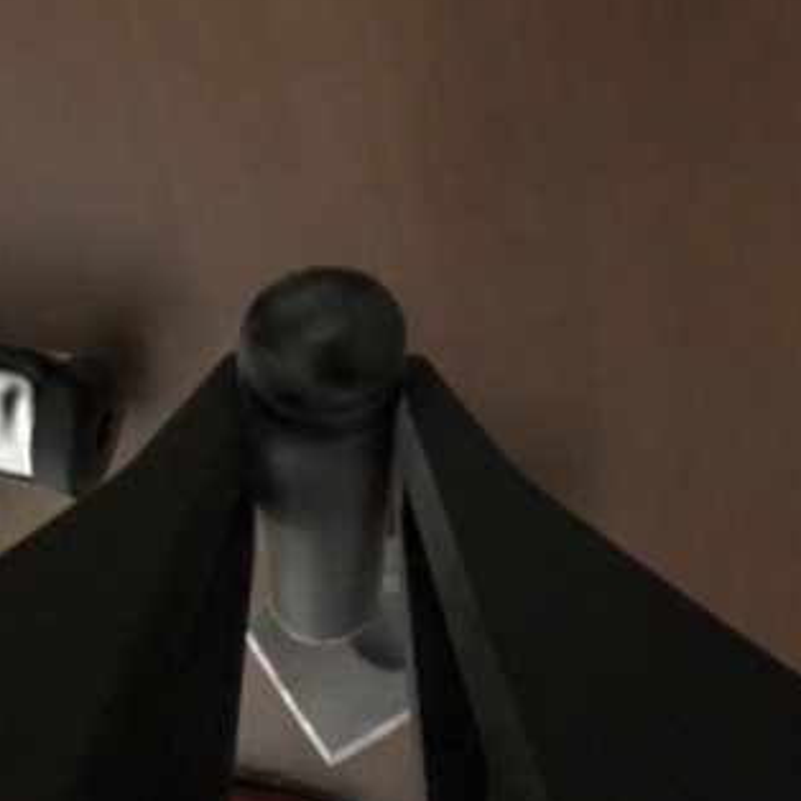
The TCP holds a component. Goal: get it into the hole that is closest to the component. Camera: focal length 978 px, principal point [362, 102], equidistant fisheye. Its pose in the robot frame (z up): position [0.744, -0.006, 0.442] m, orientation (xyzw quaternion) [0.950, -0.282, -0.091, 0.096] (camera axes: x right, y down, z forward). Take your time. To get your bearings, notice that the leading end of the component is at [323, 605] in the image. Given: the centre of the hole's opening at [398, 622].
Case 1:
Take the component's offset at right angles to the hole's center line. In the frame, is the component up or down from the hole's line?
It's down from the line in the frame.
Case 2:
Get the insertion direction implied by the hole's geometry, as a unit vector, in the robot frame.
[-0.53, -0.65, -0.54]
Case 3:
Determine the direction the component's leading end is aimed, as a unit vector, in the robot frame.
[-0.57, -0.76, -0.30]
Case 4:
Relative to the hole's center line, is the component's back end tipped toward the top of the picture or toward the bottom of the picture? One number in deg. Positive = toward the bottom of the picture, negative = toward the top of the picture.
-15
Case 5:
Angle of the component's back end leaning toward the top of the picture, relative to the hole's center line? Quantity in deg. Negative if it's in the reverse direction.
15
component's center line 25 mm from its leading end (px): [320, 510]
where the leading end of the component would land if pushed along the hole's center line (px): [326, 639]
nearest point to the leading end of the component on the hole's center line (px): [406, 586]
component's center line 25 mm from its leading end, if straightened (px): [319, 556]
